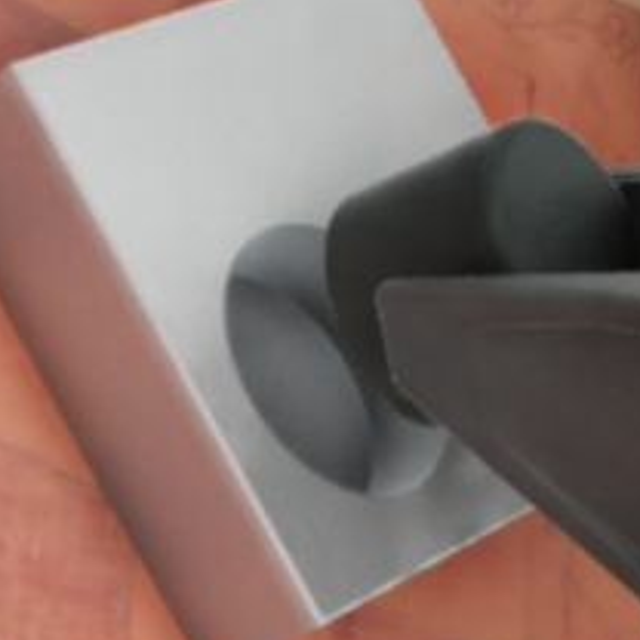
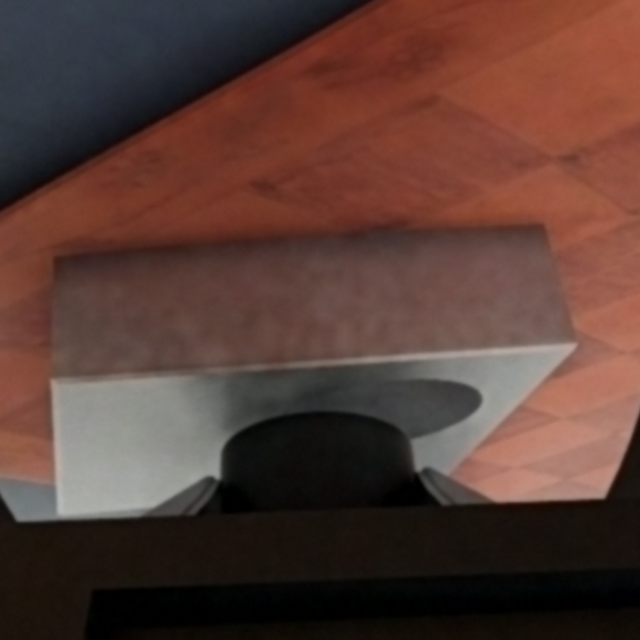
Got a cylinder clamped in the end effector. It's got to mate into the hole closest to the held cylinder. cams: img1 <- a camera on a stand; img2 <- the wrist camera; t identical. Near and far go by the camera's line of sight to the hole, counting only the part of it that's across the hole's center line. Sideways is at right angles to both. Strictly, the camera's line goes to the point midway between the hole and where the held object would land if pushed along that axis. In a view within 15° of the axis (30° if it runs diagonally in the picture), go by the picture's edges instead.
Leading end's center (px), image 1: (403, 309)
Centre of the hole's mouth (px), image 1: (339, 357)
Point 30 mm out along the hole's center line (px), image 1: (525, 241)
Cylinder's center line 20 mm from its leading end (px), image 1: (546, 248)
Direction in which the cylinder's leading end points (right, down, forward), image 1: [-0.74, 0.32, 0.59]
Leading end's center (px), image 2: (317, 452)
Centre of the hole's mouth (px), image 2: (374, 417)
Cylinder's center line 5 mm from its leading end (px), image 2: (318, 486)
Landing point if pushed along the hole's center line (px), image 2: (313, 425)
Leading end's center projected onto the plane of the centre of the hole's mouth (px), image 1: (379, 324)
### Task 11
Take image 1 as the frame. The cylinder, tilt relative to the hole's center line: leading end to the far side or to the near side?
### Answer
Near side
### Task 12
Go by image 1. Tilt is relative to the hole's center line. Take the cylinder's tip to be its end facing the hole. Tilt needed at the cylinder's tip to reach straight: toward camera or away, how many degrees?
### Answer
Away, 6°
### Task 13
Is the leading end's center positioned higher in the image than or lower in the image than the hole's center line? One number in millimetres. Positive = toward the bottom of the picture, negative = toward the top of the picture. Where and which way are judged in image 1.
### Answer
-0.8
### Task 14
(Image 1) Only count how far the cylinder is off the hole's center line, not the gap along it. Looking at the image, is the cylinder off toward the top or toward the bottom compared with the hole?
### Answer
It's off toward the top of the image.
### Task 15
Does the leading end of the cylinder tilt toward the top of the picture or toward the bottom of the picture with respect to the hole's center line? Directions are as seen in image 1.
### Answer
Up
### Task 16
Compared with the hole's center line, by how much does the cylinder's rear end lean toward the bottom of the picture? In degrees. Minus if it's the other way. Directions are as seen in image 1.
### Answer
8
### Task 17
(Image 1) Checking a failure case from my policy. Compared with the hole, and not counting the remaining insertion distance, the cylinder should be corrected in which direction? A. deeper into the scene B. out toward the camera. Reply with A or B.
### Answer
B
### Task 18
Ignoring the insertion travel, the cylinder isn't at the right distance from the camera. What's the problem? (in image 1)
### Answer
It's too far from the camera.
